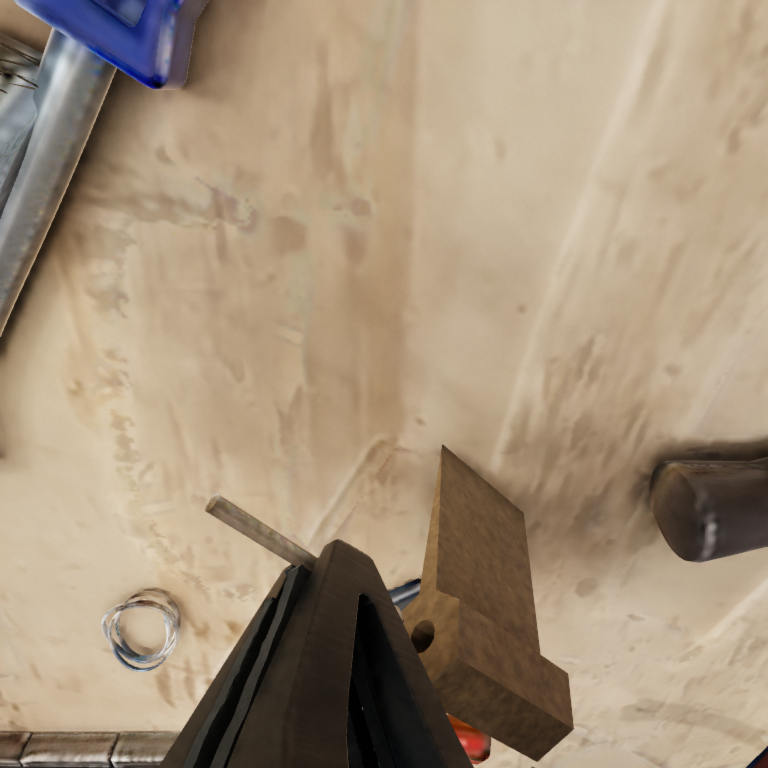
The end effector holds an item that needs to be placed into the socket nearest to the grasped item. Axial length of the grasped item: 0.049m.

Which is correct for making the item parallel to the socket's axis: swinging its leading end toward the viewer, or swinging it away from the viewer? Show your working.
If it were straight, the item would be seen about 51° from end-on
It's seen about 45° from end-on
Its tail end leans 51 - 45 = 6° toward the viewer, so its leading end points away from the viewer
=> toward
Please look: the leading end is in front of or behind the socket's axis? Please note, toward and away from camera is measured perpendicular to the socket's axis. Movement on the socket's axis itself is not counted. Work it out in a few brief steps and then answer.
Leading end at (402, 622), socket at (422, 636)
Gap along the axis ≈ 14.1 mm
Pushed straight in, it lands at (447, 650)
Its miss has a component of 29.3 px toward the viewer
Scale that way ≈ 3.2 px/mm
Offset = 29.3 / 3.2 = 9.2 mm
=> in front
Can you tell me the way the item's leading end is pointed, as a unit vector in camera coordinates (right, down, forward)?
[0.64, 0.61, 0.47]
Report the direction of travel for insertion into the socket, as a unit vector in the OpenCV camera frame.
[0.70, 0.60, 0.38]
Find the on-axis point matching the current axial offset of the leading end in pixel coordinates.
(379, 609)
